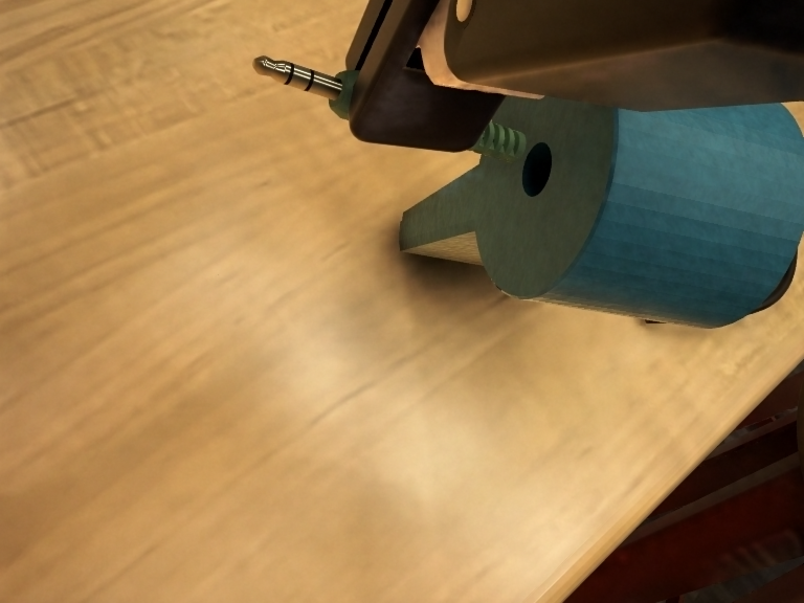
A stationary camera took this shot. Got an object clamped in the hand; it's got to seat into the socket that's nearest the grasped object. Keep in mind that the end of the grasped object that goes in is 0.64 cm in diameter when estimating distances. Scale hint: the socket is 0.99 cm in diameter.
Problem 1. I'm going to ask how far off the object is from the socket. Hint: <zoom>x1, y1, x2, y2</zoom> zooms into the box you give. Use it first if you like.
<zoom>440, 70, 610, 240</zoom>
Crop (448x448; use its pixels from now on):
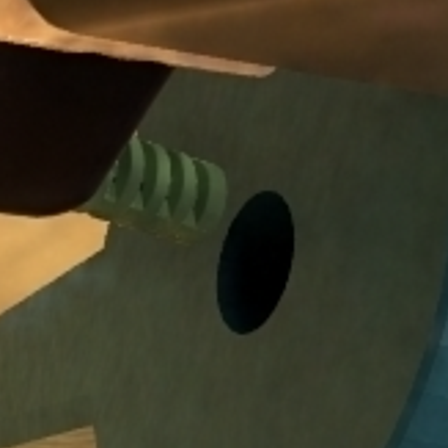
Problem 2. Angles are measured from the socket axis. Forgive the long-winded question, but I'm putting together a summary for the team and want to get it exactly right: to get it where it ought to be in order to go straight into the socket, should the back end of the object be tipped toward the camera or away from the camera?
Away
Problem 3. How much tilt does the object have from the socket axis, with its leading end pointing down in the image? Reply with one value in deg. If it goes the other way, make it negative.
+4
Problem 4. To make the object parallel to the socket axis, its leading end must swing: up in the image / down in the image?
Up
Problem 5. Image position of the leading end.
(202, 205)
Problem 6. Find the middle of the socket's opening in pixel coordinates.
(254, 262)
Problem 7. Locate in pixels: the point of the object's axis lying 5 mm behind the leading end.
(142, 186)
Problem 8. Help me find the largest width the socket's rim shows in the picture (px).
147 px
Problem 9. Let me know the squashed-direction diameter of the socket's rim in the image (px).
72 px
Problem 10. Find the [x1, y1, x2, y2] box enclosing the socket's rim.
[216, 190, 294, 334]
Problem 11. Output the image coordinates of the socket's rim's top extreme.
(271, 190)
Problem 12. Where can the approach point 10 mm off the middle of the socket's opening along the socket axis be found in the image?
(127, 234)
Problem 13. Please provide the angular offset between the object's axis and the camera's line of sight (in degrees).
56 degrees
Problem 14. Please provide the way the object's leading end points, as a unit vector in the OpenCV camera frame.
[0.85, 0.19, 0.50]
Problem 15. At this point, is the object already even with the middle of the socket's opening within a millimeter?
No
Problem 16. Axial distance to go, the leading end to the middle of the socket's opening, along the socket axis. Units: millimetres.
5.1 mm
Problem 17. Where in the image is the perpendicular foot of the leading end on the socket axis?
(190, 248)
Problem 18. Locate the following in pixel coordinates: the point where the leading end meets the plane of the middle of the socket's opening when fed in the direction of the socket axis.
(265, 220)
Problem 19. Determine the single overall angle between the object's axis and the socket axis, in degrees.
7 degrees
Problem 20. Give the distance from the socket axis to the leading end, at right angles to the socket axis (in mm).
2.9 mm
